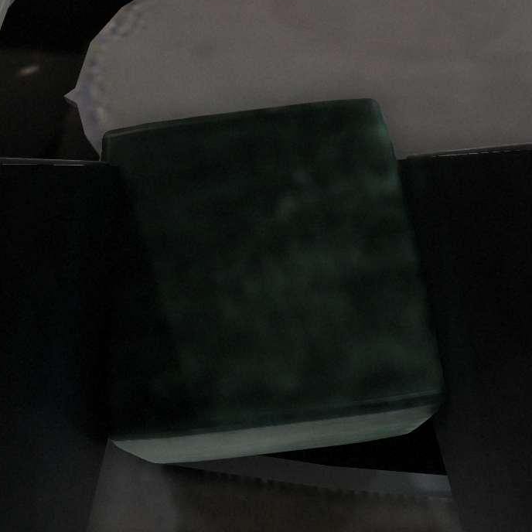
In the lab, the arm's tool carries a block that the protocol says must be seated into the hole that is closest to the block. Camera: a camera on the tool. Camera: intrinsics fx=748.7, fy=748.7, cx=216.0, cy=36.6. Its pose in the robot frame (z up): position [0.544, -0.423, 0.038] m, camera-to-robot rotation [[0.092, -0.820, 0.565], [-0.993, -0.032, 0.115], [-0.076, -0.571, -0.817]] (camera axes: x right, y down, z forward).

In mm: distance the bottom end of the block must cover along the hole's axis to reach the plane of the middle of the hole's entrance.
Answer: Can't tell exactly from nearly end-on: probably 0 to 10 mm. A look from the side would help.
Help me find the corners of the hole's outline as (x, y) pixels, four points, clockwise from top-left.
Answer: [195, 190], [464, 205], [495, 505], [163, 471]
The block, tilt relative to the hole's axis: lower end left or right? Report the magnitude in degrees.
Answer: 0°
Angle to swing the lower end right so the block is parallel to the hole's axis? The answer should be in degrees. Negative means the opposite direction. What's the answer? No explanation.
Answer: 0
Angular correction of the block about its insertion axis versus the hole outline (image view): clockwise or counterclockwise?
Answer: clockwise
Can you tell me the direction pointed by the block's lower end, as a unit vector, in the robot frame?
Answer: [0.03, 0.00, -1.00]
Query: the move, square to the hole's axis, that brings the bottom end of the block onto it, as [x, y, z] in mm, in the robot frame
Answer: [-0.2, -7.7, 0.0]
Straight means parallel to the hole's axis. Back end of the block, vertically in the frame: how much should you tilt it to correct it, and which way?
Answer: 2°, up
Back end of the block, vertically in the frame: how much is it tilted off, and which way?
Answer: 2°, down
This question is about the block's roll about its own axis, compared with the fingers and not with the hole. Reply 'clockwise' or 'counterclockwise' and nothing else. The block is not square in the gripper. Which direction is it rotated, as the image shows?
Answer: counterclockwise
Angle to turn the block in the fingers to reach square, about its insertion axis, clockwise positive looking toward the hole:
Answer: +6°
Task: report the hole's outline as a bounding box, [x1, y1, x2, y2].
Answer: [163, 190, 495, 505]
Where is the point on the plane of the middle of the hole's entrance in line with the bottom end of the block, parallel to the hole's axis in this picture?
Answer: [264, 321]
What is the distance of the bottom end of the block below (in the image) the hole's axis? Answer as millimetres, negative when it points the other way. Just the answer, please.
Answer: -1.0
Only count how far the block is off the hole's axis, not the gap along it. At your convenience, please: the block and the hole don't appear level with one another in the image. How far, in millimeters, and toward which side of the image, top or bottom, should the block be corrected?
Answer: Toward the bottom, 1.0 mm
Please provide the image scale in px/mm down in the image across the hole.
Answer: 8.4
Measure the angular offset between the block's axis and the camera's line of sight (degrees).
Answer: 12°
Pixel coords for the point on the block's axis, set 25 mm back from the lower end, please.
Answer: [257, 260]
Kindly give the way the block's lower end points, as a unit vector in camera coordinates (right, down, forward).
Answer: [0.08, 0.54, 0.83]
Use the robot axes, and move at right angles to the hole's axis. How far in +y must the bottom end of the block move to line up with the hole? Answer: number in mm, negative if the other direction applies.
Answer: -7.7
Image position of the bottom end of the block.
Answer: [264, 319]
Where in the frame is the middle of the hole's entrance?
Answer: [326, 328]
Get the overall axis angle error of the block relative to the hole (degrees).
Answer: 2°
